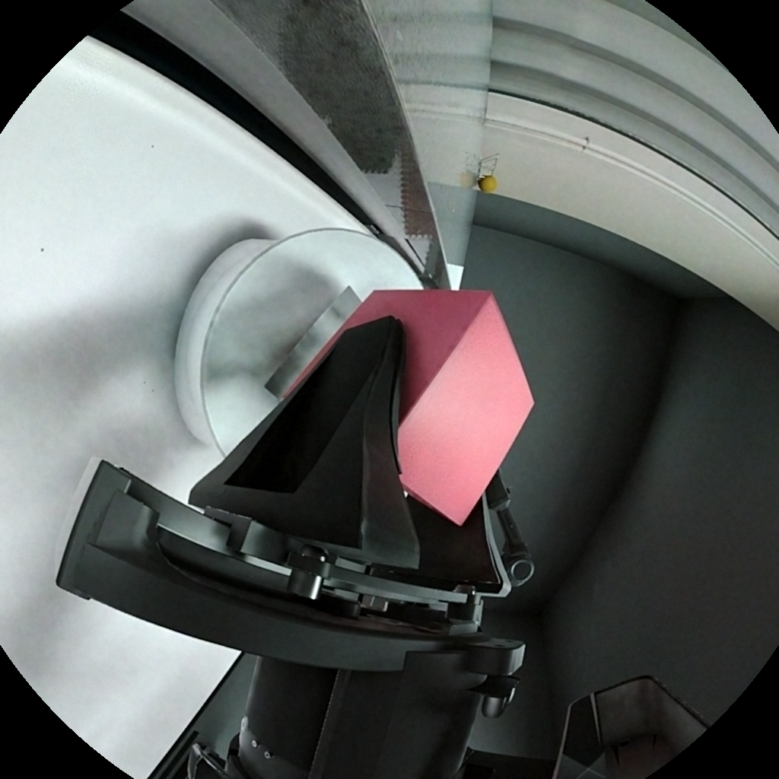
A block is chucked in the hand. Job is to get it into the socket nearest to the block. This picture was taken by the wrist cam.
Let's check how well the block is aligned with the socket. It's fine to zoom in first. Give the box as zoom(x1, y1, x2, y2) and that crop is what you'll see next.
zoom(160, 170, 540, 550)
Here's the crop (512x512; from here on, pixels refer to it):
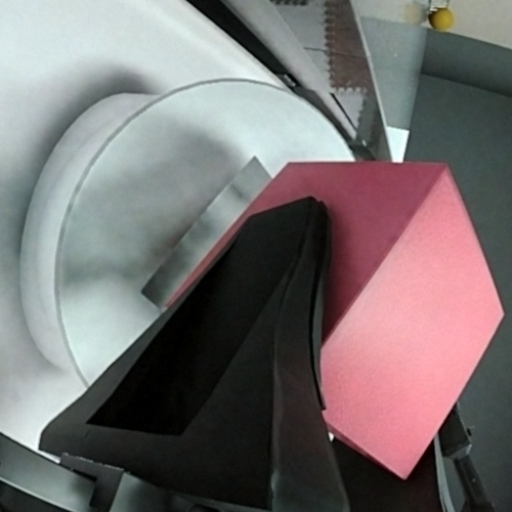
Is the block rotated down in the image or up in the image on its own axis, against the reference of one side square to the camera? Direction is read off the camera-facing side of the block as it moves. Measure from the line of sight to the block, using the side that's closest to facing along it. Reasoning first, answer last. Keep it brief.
Across its leading end, its midline runs from [227, 359] to [333, 223]
Square to the camera, that would run from [253, 371] to [312, 204]
So it's rolled about 23° up in the image
Answer: up
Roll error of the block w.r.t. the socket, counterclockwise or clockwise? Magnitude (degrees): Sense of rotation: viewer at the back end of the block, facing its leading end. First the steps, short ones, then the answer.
Across its leading end, its midline runs from [227, 359] to [333, 223]
Matched to the socket, that would run from [228, 359] to [333, 222]
So it's rolled about 0°
Answer: 0°
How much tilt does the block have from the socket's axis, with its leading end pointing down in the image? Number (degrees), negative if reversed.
-1
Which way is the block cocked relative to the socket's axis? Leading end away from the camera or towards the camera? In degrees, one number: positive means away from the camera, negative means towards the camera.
+4
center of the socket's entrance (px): [251, 274]
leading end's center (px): [282, 287]
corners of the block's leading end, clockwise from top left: [287, 160], [369, 274], [279, 400], [163, 306]
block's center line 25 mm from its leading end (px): [332, 305]
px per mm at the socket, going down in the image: 2.7
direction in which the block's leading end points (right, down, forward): [-0.63, -0.22, 0.75]
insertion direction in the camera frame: [-0.68, -0.22, 0.70]
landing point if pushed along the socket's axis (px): [250, 277]
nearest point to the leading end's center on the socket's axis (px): [283, 284]
